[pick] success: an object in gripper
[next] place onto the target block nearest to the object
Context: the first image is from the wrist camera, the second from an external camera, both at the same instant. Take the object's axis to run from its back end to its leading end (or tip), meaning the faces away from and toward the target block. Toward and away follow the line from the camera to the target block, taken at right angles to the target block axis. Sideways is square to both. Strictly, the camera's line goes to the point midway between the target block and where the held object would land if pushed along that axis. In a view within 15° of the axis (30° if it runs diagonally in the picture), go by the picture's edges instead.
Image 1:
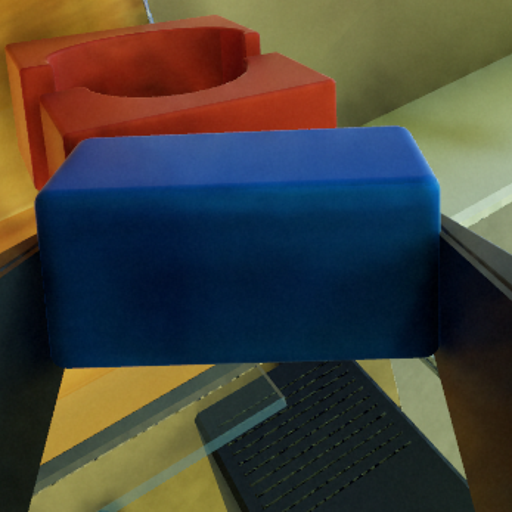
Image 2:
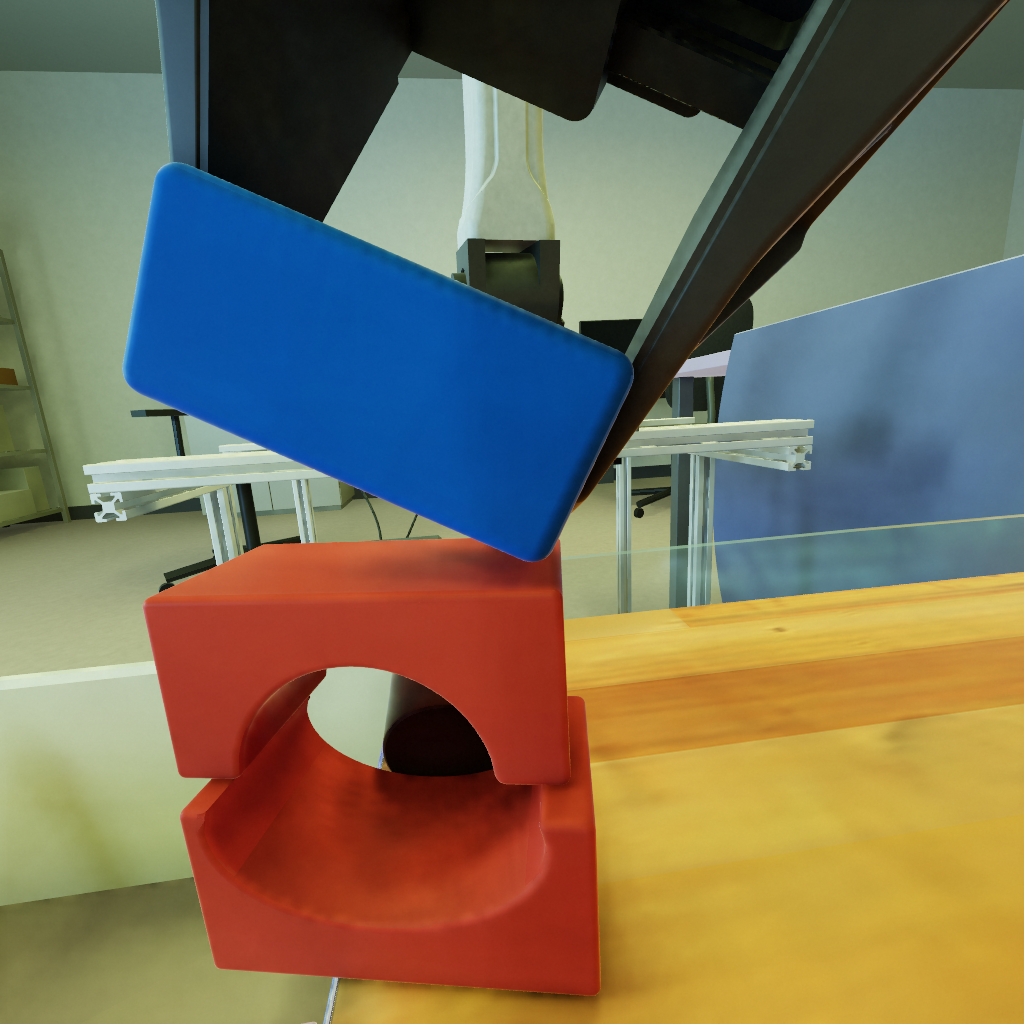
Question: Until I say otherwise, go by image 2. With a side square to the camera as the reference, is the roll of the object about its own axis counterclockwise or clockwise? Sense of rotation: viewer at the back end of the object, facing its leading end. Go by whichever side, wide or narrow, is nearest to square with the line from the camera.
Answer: clockwise
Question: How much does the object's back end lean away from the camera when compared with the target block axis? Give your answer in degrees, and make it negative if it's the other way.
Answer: -13.5
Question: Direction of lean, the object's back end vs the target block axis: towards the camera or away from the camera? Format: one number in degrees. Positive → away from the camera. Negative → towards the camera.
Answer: -13.5
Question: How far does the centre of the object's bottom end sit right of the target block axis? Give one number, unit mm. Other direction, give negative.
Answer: +1
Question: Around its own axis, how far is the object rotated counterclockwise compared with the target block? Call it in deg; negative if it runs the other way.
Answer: -1.2
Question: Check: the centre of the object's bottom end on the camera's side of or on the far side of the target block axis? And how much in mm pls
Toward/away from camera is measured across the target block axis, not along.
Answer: camera's side, 1 mm
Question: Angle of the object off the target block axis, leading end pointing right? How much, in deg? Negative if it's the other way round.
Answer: -22.5
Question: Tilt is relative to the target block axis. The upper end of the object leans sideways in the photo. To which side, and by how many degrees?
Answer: Right, 22.5°
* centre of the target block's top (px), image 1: (217, 172)
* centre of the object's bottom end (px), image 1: (246, 203)
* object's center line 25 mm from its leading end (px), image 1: (242, 269)
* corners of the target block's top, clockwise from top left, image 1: (62, 134), (338, 78), (342, 202), (80, 276)
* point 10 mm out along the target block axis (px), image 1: (236, 190)
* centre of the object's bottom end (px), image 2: (371, 462)
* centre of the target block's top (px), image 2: (379, 561)
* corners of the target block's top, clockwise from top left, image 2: (134, 599), (261, 541), (561, 532), (563, 592)
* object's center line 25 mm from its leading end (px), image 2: (422, 303)
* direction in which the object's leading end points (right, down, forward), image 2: [-0.38, 0.88, 0.29]
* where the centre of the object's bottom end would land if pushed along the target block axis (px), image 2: (382, 561)
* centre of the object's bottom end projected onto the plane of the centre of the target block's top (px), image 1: (213, 171)
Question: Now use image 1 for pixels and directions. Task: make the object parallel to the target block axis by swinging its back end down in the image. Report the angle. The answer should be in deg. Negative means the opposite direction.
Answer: -18.1
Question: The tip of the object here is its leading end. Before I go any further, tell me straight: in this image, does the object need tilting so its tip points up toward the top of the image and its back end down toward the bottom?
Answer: No
